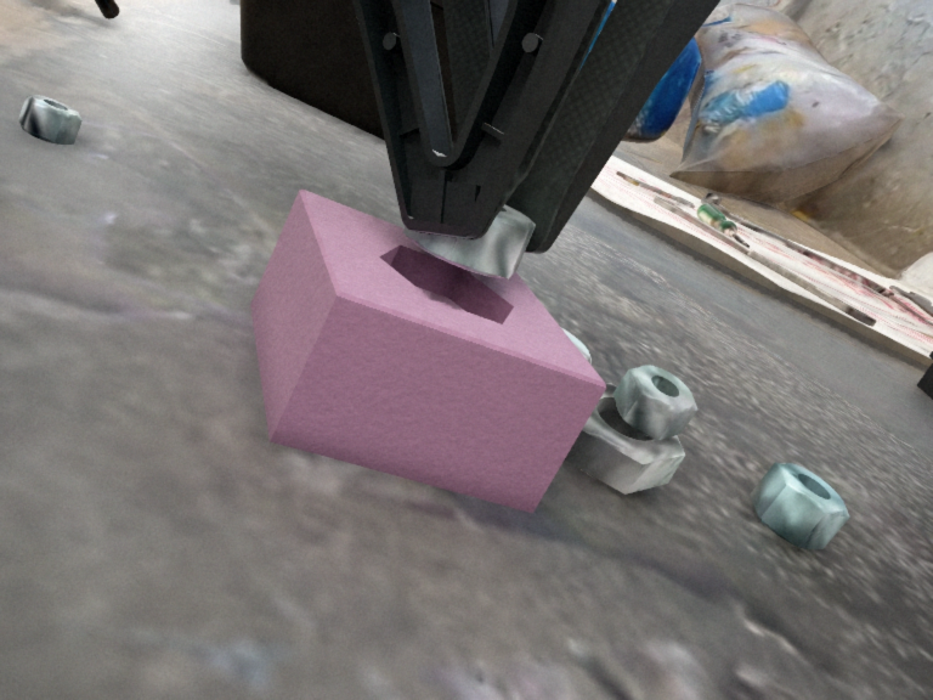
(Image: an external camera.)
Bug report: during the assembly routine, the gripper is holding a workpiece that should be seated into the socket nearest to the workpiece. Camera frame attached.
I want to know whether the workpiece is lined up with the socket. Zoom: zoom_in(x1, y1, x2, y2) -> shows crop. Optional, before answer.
zoom_in(360, 160, 580, 380)
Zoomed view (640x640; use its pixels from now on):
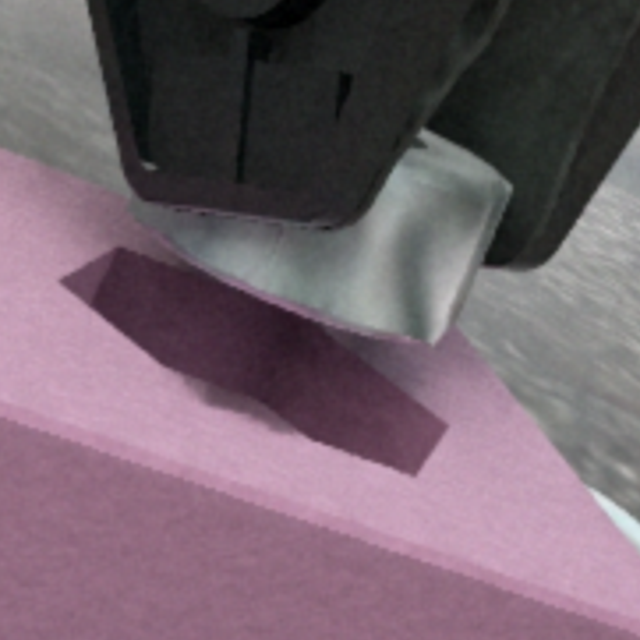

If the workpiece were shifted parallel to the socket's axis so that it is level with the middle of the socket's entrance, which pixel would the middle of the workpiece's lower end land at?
x=271, y=319

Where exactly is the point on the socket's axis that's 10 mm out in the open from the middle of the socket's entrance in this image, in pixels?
x=340, y=197

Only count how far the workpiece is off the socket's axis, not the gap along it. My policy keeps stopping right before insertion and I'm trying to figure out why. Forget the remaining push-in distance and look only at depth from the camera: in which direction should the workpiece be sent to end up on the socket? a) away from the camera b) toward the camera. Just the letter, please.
b

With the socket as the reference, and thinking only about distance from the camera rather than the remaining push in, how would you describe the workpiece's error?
Further from the camera than the target

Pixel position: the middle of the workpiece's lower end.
x=291, y=278

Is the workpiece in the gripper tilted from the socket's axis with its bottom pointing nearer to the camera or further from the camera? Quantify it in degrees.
2.7° nearer

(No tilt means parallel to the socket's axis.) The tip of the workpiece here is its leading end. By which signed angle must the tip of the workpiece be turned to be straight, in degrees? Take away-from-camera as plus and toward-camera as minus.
+2.7°

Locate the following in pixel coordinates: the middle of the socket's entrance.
x=260, y=356
